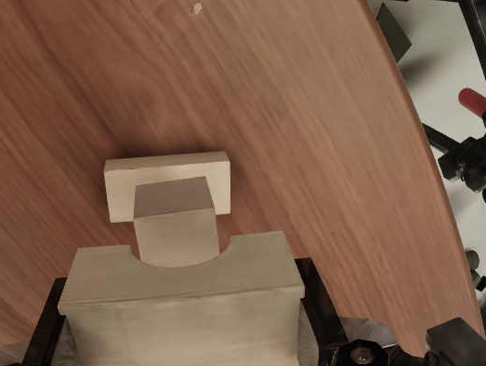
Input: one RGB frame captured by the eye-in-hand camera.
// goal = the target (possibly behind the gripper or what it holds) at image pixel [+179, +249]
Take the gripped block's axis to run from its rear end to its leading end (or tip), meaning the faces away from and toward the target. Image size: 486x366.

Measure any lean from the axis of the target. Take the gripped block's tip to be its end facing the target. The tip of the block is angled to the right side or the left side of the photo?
It is angled to the right side.

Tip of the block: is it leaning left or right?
Right.

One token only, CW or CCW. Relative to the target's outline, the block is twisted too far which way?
CW

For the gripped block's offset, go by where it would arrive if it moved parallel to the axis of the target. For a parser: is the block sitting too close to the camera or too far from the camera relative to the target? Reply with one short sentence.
It is too close to the camera.
